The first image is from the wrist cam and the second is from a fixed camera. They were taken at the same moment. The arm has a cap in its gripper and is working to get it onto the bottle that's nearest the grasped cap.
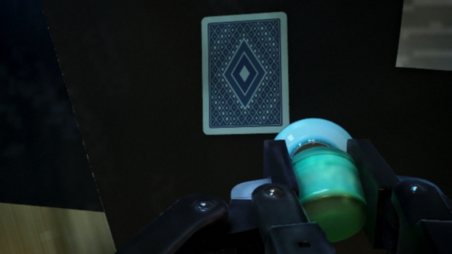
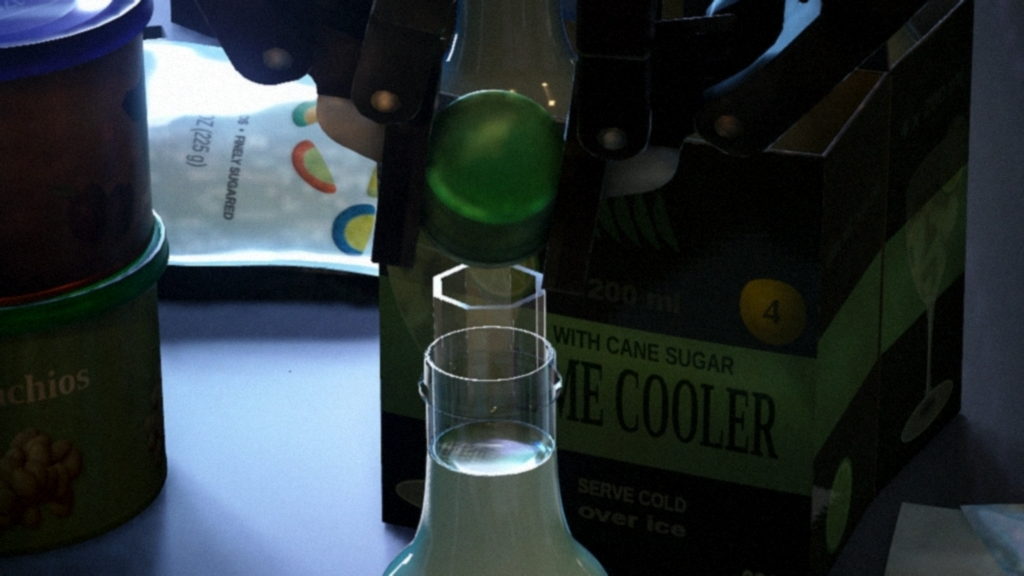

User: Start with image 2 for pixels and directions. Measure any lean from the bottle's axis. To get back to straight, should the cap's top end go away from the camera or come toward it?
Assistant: Away
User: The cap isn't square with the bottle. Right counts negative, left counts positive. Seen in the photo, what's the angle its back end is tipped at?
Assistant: -4°
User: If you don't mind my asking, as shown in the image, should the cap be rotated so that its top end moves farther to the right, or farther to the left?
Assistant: Its top end should move 4° farther to the left.
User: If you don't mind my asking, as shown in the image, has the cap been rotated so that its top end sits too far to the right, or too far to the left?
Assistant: Its top end sits 4° too far to the right.
